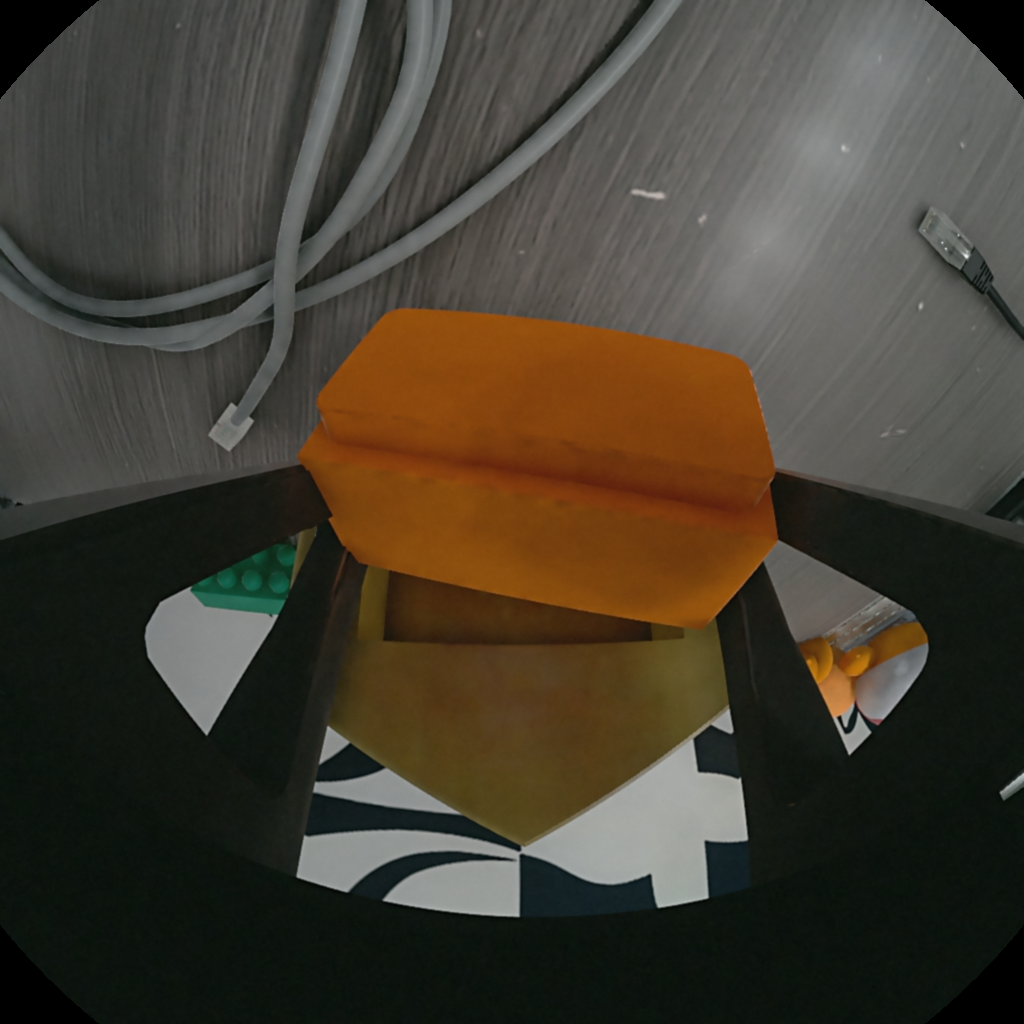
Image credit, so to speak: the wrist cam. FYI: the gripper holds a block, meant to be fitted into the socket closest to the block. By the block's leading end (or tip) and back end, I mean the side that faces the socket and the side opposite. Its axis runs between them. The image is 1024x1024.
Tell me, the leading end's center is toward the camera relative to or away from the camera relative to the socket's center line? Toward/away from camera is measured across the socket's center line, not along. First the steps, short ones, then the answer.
Leading end at (539, 520), socket at (522, 559)
Gap along the axis ≈ 10.8 mm
Pushed straight in, it lands at (535, 542)
Its miss has a component of 18.3 px away from the camera
Scale that way ≈ 4.42 px/mm
Offset = 18.3 / 4.42 = 4.1 mm
Answer: Away

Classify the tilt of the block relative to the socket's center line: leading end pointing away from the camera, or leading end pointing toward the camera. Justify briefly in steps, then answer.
If it were straight, the block would be seen about 26° from end-on
It's seen about 36° from end-on
Its back end leans 36 - 26 = 10° away from the camera, so its leading end points toward the camera
Answer: Toward

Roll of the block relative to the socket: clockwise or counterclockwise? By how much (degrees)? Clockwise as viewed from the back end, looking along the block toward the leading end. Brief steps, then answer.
Across its leading end, its midline runs from (383, 492) to (703, 550)
Matched to the socket, that would run from (373, 521) to (698, 519)
So it's rolled about 13° clockwise
Answer: Clockwise, 13°

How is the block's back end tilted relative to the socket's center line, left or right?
Left

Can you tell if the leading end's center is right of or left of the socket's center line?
Right

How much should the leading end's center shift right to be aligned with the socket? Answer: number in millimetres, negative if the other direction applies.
-2.0
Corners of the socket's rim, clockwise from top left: (376, 483), (663, 486), (684, 638), (357, 639)
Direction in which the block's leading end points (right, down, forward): [0.00, 0.60, 0.80]
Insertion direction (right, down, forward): [-0.03, 0.45, 0.90]
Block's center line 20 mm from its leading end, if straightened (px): (549, 464)
